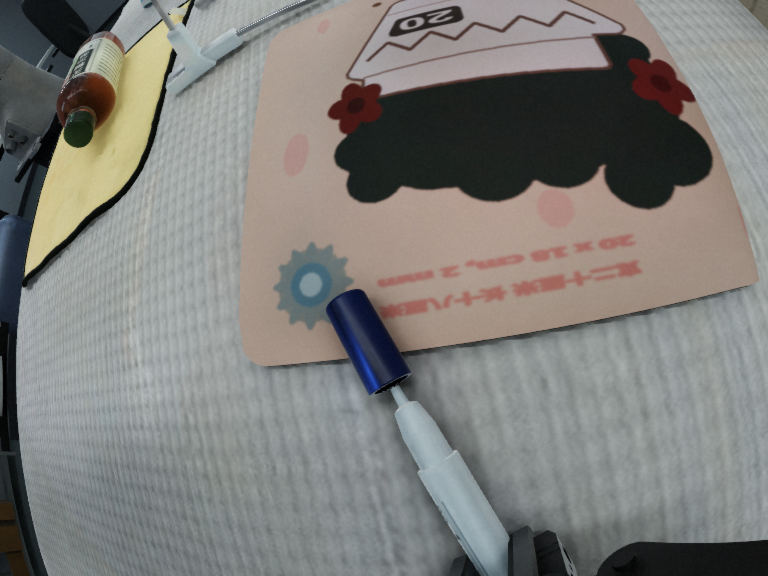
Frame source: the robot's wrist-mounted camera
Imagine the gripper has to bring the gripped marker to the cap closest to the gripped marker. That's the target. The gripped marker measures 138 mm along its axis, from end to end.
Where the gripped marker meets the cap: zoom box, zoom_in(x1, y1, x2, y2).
zoom_in(330, 330, 470, 470)
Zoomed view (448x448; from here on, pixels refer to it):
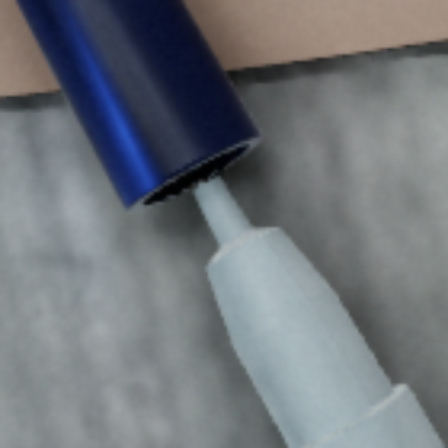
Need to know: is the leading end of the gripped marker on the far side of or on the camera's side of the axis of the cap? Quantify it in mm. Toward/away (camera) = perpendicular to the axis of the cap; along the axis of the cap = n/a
Hard to tell from this view: probably between 6.0 mm to the camera's side and 6.0 mm to the far side. I'd look again from closer, or from another side.
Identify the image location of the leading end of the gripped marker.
[206, 183]
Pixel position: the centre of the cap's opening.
[195, 175]
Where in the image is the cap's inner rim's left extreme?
[141, 205]
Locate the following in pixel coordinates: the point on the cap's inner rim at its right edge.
[249, 145]
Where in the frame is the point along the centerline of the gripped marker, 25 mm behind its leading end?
[335, 408]
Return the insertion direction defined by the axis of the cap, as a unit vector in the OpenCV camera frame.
[-0.48, -0.80, 0.35]
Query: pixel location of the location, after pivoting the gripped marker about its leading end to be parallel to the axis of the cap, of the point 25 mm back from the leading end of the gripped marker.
[336, 407]
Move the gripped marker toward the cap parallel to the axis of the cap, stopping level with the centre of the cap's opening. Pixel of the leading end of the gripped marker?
[201, 175]
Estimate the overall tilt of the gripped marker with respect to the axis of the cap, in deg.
1°
